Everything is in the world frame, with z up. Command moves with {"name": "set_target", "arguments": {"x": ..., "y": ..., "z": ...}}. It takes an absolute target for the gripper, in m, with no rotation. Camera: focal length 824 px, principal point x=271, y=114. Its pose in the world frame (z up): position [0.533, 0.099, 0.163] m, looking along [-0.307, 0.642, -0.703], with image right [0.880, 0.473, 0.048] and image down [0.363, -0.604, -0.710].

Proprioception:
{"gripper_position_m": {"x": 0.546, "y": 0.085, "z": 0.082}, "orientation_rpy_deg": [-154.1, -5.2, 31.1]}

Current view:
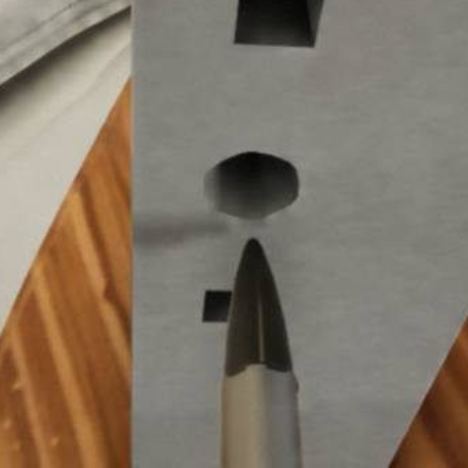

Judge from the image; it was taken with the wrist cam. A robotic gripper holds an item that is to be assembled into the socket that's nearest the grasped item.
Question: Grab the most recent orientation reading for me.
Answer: [-154.1, -5.2, 31.1]
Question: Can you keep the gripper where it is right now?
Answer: {"name": "set_target", "arguments": {"x": 0.546, "y": 0.085, "z": 0.082}}
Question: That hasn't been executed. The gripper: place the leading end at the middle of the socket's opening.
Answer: {"name": "set_target", "arguments": {"x": 0.544, "y": 0.088, "z": 0.088}}
